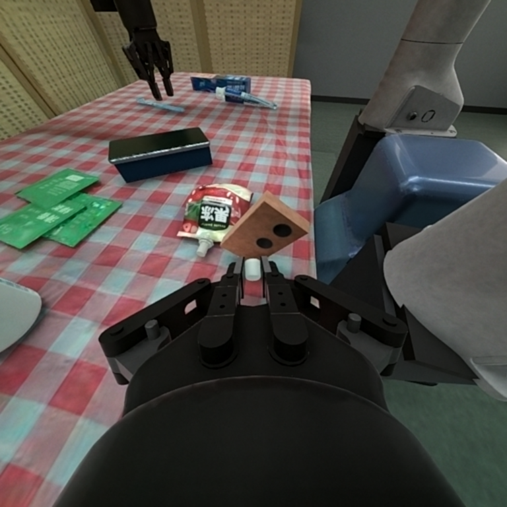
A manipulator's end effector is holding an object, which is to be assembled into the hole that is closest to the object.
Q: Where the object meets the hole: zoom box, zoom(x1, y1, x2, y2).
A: zoom(200, 210, 300, 310)
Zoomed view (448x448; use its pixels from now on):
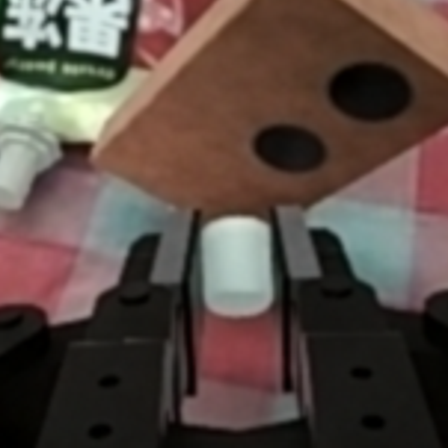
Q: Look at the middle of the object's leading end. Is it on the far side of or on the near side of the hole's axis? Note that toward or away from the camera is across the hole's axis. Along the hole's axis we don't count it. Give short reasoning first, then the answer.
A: Leading end at [237, 234], hole at [289, 149]
Gap along the axis ≈ 22.0 mm
Pushed straight in, it lands at [256, 153]
Its miss has a component of 10.6 px to the far side
Scale that way ≈ 2.71 px/mm
Offset = 10.6 / 2.71 = 3.9 mm
Final answer: far side
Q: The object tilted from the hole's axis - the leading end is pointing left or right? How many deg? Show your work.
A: Leading end at [237, 234]
10 mm back along its center line: [238, 277]
If it were straight, that would be at [227, 275]
The difference has a component of 11.1 px right
At about 4.92 px/mm, that's 11.1 / 4.92 = 2.3 mm
Its tail end leans asin(2.3 / 10) = 13° that way, so its leading end points left
Final answer: 13° left
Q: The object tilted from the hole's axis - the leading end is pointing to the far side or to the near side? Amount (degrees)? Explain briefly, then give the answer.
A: Leading end at [237, 234]
10 mm back along its center line: [238, 277]
If it were straight, that would be at [227, 275]
The difference has a component of 0.9 px to the far side
At about 2.29 px/mm, that's 0.9 / 2.29 = 0.4 mm
Its tail end leans asin(0.4 / 10) = 2° that way, so its leading end points to the near side
Final answer: 2° to the near side
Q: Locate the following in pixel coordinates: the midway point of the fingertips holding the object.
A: [236, 264]
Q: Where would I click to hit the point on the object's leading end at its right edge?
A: [272, 235]
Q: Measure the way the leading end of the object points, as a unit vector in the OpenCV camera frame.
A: [-0.02, -0.86, 0.52]
